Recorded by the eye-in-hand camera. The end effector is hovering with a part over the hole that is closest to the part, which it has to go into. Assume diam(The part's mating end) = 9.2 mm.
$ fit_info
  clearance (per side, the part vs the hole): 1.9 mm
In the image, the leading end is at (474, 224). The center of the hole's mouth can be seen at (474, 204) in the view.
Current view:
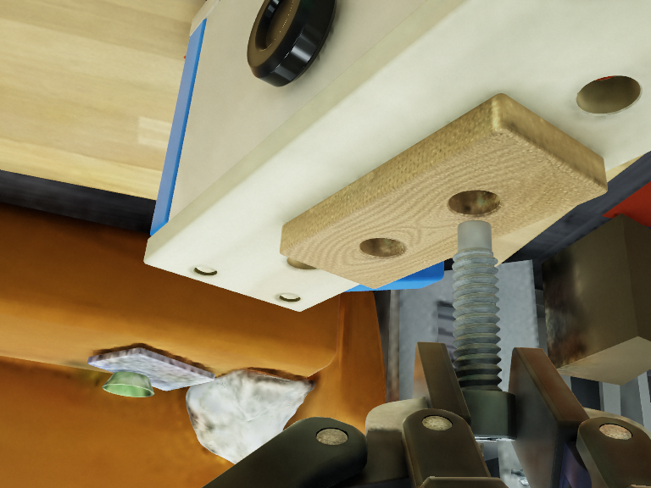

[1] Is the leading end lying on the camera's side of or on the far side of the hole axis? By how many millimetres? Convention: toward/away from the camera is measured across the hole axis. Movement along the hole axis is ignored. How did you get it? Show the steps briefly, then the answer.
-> Leading end at (474, 224), hole at (474, 204)
Gap along the axis ≈ 7.1 mm
Pushed straight in, it lands at (473, 200)
Its miss has a component of 3.5 px towards the camera
Scale that way ≈ 1.94 px/mm
Offset = 3.5 / 1.94 = 1.8 mm
Answer: 1.8 mm to the camera's side
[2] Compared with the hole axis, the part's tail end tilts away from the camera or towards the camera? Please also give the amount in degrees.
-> 8 degrees away
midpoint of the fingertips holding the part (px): (475, 384)
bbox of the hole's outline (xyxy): [448, 191, 500, 216]
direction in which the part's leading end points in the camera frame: [0.05, -0.95, 0.31]
